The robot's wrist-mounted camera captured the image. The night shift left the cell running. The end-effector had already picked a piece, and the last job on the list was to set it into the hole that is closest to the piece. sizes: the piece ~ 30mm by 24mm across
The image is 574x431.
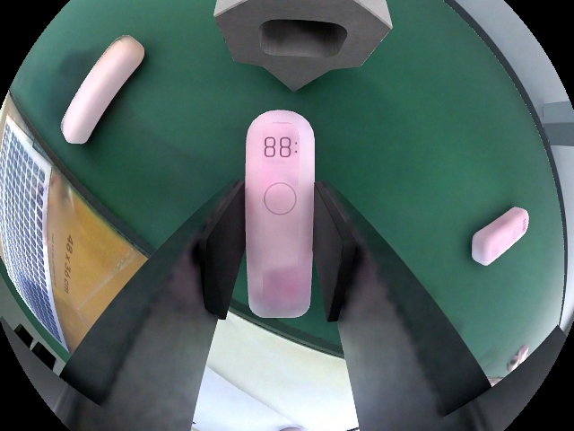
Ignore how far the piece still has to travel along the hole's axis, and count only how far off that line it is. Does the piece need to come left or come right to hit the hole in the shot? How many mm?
Right, 8.5 mm
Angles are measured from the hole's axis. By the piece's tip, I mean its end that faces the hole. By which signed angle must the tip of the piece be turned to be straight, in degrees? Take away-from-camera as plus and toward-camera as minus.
-6°
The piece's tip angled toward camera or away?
away
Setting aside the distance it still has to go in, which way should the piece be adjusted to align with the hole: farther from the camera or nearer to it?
Nearer
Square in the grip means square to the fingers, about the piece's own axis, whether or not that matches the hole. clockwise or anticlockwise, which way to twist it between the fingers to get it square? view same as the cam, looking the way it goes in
anticlockwise
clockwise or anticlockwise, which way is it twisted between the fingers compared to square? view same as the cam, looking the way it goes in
clockwise
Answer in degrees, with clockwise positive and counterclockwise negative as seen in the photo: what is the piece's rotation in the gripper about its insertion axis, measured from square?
+2°
